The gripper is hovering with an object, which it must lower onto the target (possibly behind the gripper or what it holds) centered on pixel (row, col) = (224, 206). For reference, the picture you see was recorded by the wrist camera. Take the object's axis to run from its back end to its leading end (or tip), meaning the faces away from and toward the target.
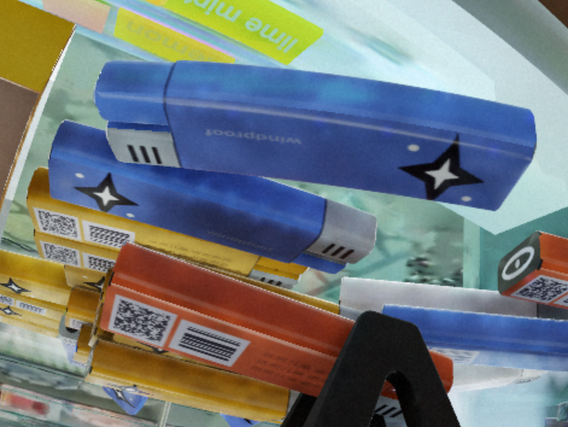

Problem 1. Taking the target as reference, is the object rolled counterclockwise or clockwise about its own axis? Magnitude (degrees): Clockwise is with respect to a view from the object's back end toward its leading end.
1° counterclockwise

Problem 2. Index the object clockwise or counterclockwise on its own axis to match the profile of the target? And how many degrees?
1° clockwise

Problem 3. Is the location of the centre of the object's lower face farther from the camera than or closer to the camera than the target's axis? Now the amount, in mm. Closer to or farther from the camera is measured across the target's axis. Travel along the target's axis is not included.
0 mm

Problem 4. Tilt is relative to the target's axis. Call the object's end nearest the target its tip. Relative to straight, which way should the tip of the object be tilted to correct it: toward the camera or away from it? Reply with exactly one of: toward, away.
toward

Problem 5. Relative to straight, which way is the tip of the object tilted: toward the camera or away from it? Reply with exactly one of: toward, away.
away

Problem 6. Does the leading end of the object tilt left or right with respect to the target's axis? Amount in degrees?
2° right

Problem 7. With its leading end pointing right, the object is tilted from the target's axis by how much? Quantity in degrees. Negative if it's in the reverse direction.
2

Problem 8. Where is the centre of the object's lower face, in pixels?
(285, 321)

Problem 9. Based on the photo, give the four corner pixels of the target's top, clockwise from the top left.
(45, 156), (375, 253), (334, 280), (48, 200)

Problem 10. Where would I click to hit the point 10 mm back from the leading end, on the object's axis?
(278, 358)

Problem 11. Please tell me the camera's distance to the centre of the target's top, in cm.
13.8 cm

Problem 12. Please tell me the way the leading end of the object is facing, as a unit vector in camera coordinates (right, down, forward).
[0.14, -0.82, 0.55]

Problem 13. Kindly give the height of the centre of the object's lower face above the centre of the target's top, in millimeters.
21

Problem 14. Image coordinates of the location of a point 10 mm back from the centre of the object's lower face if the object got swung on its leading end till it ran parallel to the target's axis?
(279, 362)

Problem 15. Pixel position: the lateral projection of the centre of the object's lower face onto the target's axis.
(188, 303)

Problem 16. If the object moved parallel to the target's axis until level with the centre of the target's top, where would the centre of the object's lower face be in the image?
(297, 242)
